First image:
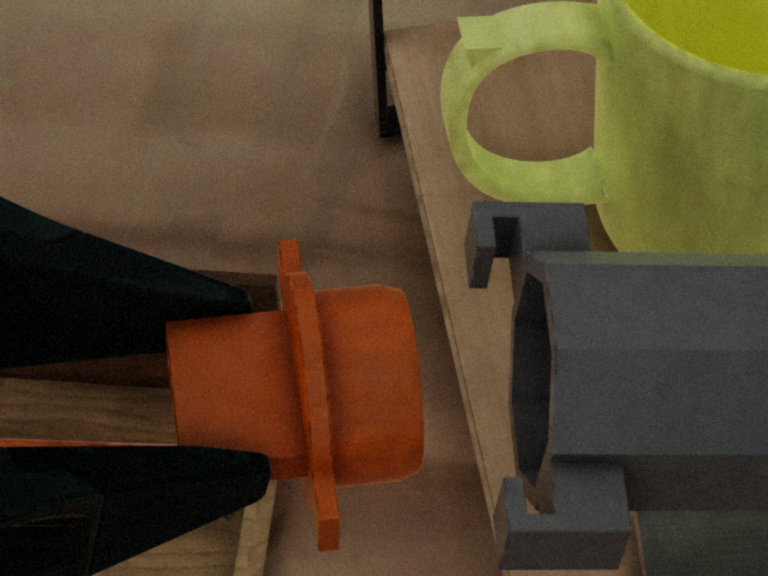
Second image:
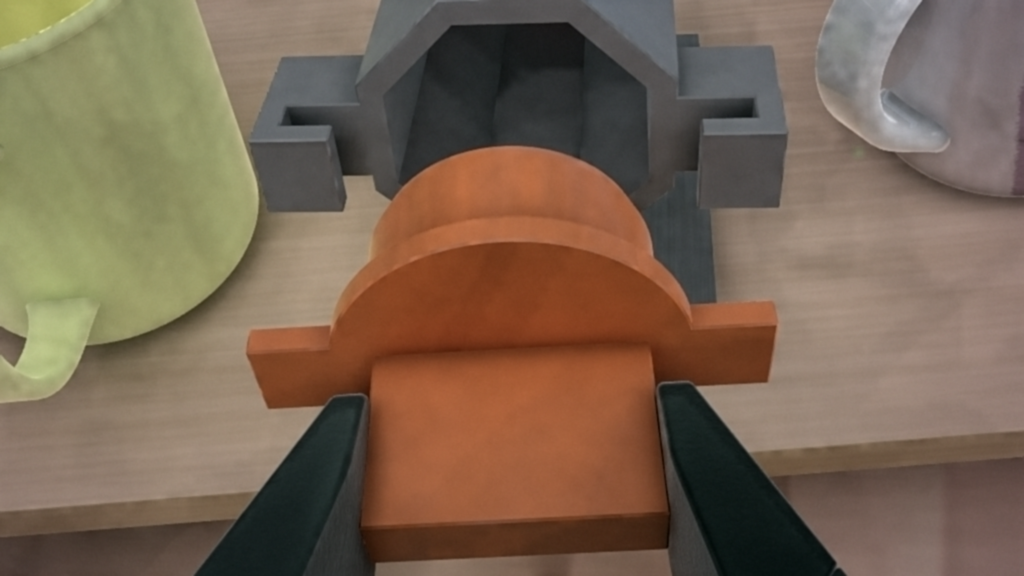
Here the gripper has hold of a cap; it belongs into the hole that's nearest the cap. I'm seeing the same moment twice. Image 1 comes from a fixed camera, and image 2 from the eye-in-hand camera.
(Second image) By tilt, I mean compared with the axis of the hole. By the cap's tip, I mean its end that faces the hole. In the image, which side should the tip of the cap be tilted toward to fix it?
Right
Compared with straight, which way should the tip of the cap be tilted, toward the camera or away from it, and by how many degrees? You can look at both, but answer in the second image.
Away from the camera, 4°
